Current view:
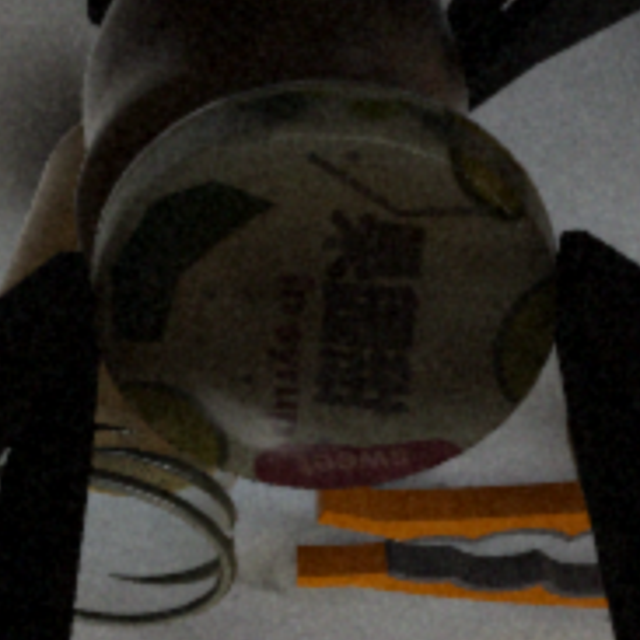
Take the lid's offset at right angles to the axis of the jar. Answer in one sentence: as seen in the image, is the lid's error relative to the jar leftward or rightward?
Its error is rightward.
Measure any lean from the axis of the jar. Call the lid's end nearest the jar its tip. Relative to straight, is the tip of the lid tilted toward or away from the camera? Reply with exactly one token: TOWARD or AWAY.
AWAY
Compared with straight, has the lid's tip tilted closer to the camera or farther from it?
Farther from the camera.
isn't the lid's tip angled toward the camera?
no
